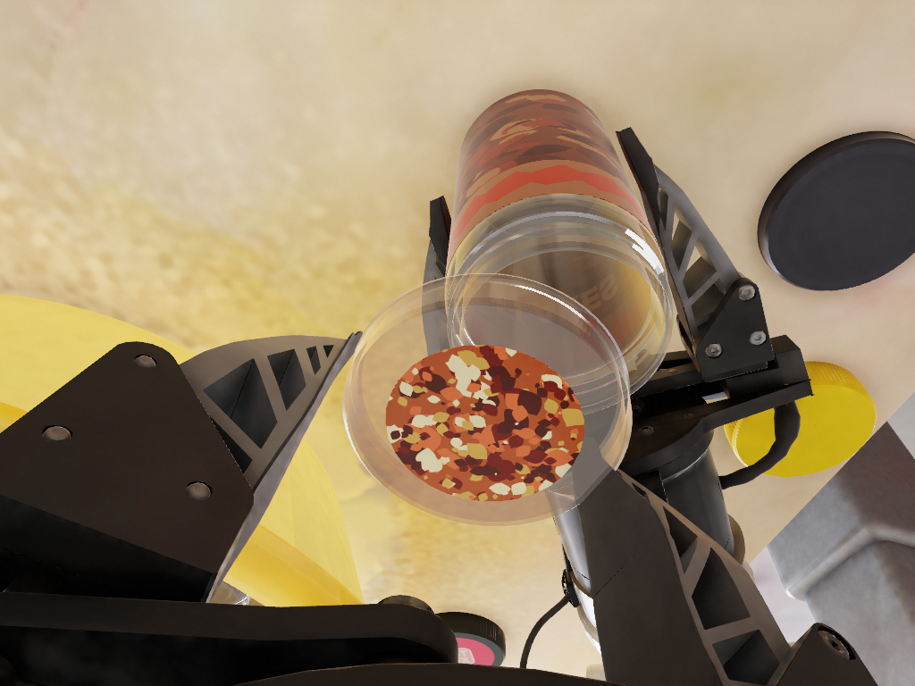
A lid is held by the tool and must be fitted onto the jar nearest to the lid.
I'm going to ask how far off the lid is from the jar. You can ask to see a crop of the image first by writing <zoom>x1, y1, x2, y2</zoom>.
<zoom>240, 110, 800, 670</zoom>
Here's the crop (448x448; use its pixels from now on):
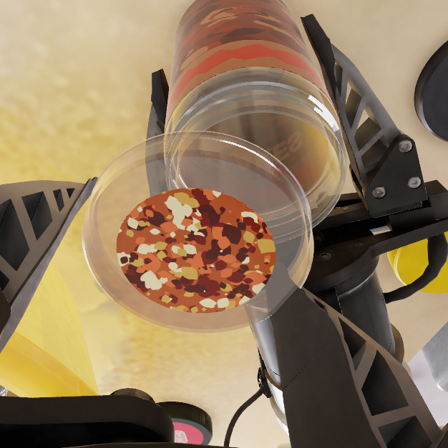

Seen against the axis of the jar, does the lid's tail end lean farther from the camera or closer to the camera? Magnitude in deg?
5.9° closer

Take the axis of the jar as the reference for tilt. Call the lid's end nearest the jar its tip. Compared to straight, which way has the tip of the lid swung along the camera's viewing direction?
Away from the camera
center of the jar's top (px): [256, 185]
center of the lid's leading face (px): [197, 229]
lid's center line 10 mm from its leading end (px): [195, 250]
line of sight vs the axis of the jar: 37.4°
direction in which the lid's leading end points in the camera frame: [0.11, -0.52, 0.85]
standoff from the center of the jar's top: 21.9 mm
